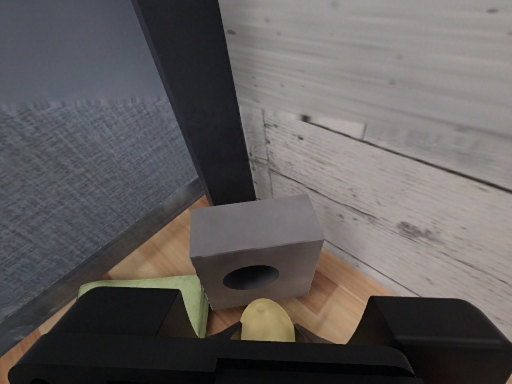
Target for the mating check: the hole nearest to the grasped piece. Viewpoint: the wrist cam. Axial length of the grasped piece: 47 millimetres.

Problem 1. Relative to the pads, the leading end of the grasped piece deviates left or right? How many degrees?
Left, 14°
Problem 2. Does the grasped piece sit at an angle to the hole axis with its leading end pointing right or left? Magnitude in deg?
Left, 3°
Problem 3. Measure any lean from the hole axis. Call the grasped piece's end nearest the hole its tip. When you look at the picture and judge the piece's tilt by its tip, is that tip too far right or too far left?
The tip is too far left.
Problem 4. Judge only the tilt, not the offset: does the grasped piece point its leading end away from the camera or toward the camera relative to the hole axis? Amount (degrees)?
Toward, 9°
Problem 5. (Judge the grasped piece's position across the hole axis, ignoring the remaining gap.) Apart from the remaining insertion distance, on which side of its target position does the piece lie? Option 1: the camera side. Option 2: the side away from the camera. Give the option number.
2
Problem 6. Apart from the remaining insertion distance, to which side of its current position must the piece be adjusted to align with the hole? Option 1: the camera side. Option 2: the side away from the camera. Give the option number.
1
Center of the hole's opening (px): (251, 278)
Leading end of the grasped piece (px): (258, 299)
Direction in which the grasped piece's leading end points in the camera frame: [-0.21, -0.80, 0.55]
